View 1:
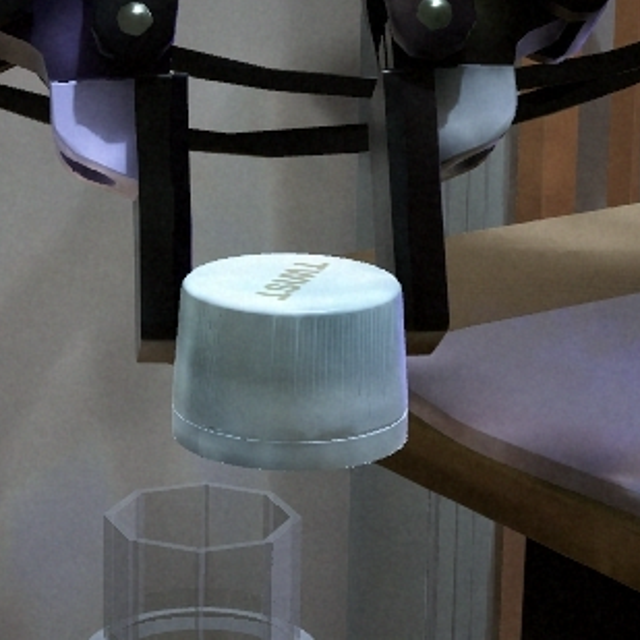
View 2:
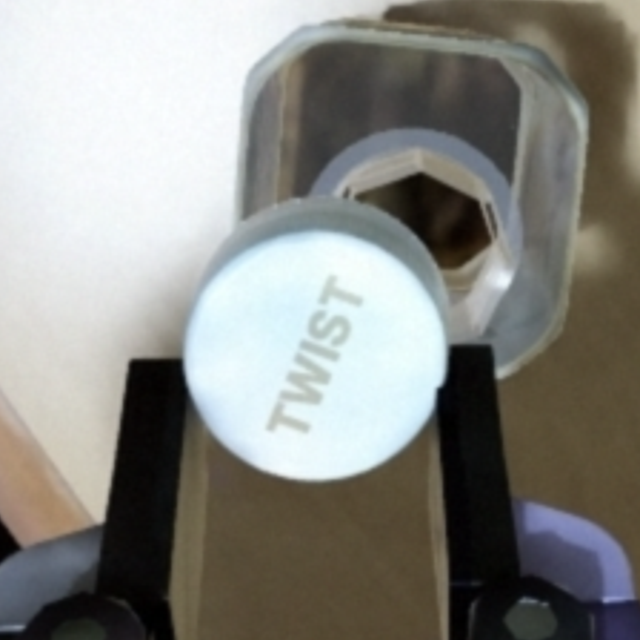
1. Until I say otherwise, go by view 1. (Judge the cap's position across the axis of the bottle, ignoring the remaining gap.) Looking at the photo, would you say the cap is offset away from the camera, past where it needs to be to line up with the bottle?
Yes
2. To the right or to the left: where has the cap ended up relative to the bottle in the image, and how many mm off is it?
To the right, 11.6 mm
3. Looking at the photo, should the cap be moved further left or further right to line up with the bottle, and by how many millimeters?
Further left, 11.6 mm
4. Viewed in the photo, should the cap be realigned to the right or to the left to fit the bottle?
Left
